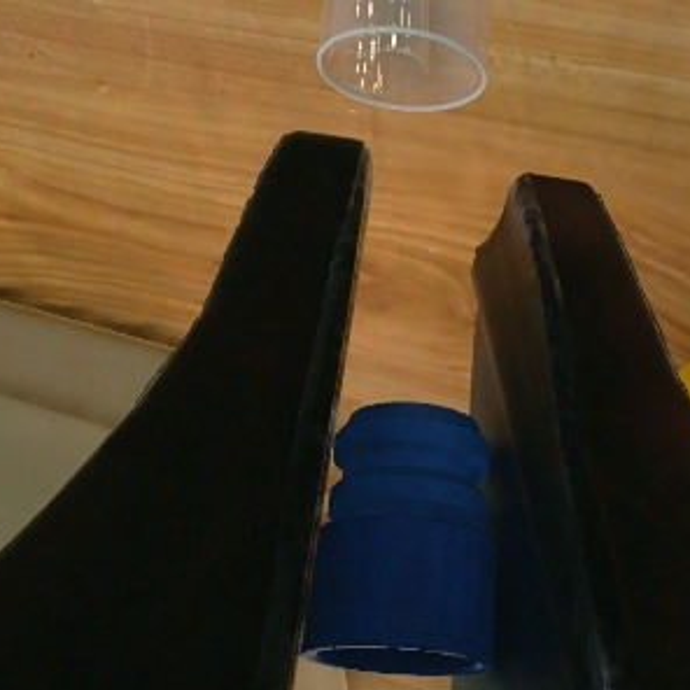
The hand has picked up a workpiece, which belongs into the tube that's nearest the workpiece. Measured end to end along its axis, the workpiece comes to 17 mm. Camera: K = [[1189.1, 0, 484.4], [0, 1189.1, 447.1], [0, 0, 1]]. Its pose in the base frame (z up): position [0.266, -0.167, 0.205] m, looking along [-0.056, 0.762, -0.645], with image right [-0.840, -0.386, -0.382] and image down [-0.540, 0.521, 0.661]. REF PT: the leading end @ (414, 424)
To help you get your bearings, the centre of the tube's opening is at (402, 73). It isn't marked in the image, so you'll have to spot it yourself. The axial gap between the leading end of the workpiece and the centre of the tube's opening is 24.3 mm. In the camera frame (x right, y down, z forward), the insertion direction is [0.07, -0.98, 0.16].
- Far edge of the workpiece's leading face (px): (411, 449)
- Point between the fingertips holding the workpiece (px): (414, 314)
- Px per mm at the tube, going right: 14.2
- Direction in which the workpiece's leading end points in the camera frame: [0.05, -0.95, 0.32]
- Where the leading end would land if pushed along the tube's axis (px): (442, 102)

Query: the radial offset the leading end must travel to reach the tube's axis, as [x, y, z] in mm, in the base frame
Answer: [2.9, -2.5, 3.1]

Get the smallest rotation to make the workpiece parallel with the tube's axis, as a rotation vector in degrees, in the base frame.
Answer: [-8, -2, -4]

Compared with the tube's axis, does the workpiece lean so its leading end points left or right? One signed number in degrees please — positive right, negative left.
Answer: 0

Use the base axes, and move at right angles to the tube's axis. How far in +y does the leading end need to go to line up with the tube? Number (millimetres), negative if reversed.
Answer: -2.5

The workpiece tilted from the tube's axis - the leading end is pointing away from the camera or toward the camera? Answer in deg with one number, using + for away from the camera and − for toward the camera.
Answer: 10

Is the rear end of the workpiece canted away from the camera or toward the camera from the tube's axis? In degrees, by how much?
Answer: Toward, 10°

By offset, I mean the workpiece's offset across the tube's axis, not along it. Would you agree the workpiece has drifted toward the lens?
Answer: No

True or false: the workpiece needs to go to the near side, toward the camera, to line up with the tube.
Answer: True
